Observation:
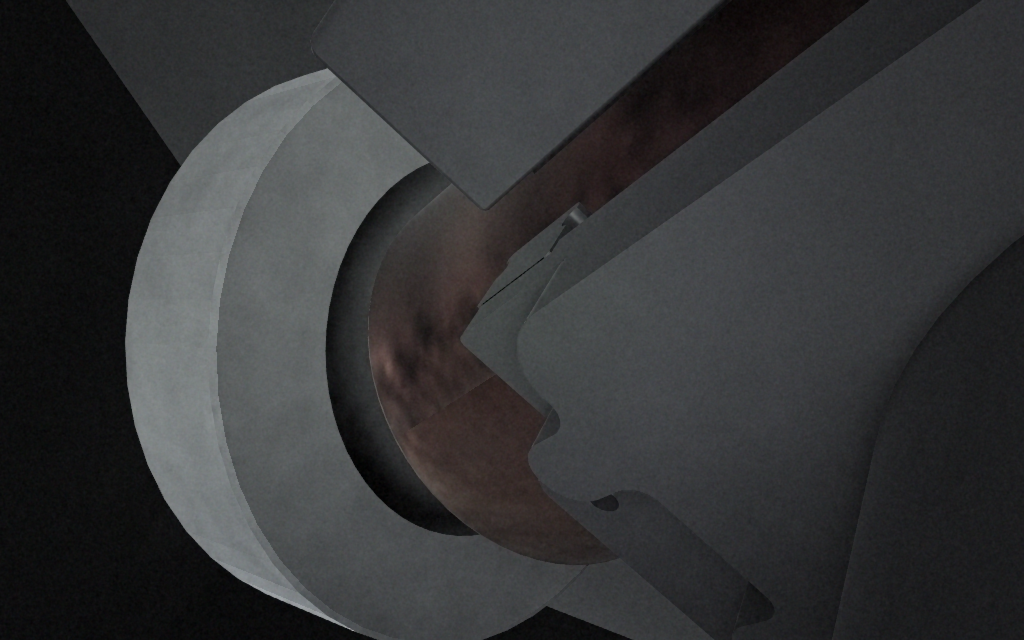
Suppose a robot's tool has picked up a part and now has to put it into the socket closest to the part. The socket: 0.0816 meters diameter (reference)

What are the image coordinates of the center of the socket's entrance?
[486, 344]

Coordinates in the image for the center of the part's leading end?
[548, 365]

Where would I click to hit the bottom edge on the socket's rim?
[474, 535]

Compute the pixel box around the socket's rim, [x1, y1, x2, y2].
[326, 153, 609, 535]

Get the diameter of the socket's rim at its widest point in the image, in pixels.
382

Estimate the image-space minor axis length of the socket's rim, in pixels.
282

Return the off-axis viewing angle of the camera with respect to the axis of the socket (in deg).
43

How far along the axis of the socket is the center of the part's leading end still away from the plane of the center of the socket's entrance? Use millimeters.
17.5 mm

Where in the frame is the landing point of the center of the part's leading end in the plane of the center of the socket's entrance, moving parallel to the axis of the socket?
[490, 361]

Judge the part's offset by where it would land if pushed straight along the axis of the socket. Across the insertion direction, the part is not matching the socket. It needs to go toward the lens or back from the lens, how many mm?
Toward the lens, 1.3 mm.

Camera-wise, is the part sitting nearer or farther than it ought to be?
farther

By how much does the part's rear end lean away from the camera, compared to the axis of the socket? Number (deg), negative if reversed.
-11

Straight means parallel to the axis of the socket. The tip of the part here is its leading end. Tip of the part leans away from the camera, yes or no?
Yes

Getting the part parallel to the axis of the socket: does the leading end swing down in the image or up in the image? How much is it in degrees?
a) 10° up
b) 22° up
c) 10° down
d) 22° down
b

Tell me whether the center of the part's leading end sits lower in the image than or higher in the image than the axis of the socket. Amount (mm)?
3.5 mm lower

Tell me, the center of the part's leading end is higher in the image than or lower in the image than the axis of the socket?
Lower
